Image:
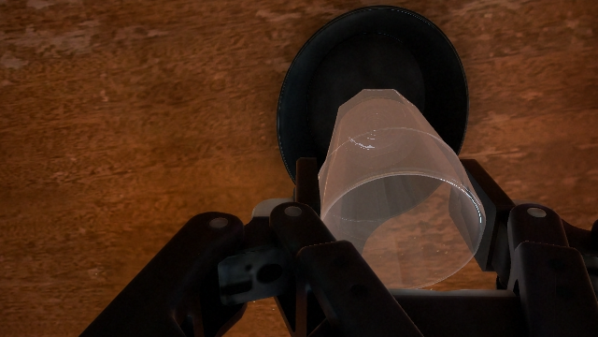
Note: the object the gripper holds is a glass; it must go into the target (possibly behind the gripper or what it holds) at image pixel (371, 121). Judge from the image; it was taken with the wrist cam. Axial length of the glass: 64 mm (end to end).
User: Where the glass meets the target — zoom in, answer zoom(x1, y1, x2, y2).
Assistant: zoom(180, 0, 500, 320)
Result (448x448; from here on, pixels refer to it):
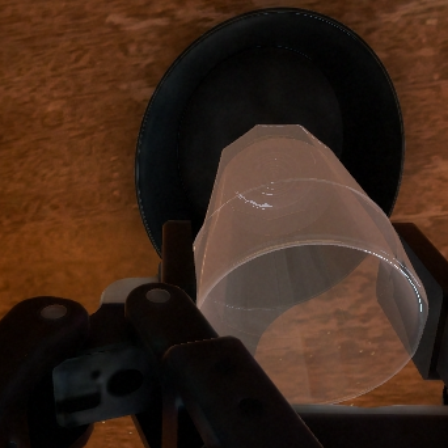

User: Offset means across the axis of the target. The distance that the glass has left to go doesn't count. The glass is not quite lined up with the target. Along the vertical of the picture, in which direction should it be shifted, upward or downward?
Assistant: Downward

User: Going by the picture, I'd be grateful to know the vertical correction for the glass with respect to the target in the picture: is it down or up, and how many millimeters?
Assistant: Down, 1.4 mm

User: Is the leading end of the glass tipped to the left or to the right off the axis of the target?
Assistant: left

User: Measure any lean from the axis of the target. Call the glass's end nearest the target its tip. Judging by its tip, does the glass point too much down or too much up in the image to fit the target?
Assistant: up

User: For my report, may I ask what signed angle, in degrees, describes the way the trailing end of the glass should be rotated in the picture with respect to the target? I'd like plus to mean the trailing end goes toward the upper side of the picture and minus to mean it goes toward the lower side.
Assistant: +20°

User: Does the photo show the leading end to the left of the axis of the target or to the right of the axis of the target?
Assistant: right
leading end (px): [273, 173]
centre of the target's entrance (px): [268, 169]
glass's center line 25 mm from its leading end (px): [284, 224]
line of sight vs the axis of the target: 12°

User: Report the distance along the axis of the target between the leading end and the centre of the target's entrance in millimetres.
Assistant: Can't tell exactly from nearly end-on: roughly 0 to 21 mm. A look from the side would help.
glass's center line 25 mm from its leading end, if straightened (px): [278, 194]
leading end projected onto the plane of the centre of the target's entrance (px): [271, 164]
